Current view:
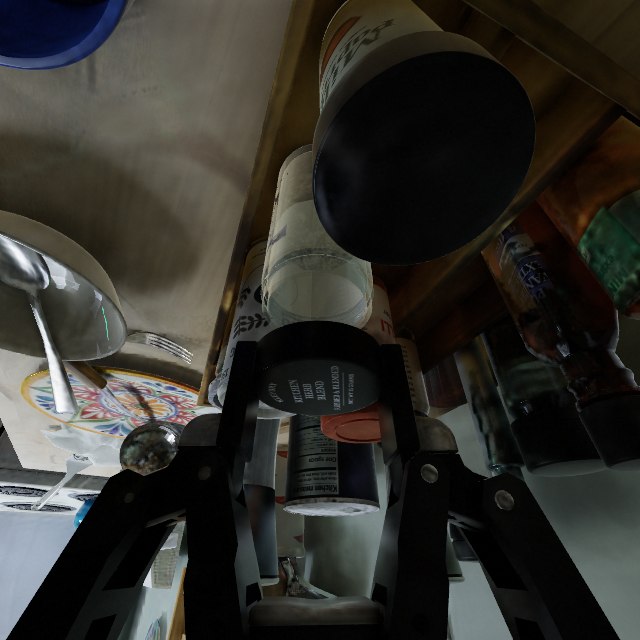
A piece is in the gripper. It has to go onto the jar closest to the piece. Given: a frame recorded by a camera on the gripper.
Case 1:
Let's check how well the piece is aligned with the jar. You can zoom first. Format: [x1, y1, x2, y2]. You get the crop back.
[160, 210, 400, 450]
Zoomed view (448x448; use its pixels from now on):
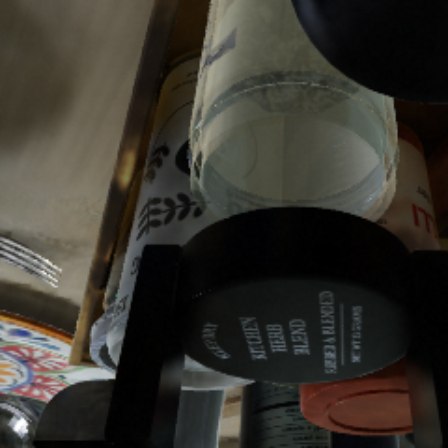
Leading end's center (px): [295, 276]
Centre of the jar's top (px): [293, 190]
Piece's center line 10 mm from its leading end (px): [295, 320]
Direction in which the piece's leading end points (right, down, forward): [0.00, -0.79, 0.61]
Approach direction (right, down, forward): [0.00, -0.79, 0.61]
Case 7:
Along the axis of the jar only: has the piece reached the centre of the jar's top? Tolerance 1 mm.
No
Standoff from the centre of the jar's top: 0.016 m
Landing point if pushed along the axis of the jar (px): [295, 214]
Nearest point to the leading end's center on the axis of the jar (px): [292, 253]
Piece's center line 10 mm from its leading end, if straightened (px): [295, 319]
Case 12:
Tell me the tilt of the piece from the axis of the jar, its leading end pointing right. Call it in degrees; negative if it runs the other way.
0.0
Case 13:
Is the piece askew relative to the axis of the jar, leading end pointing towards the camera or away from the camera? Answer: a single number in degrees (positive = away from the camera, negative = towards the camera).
-0.3
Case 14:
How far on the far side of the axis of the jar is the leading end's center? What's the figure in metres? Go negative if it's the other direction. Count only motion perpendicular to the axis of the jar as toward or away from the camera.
0.009
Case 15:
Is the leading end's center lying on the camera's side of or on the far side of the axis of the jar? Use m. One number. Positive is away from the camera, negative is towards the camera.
0.009
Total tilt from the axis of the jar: 0.3 degrees
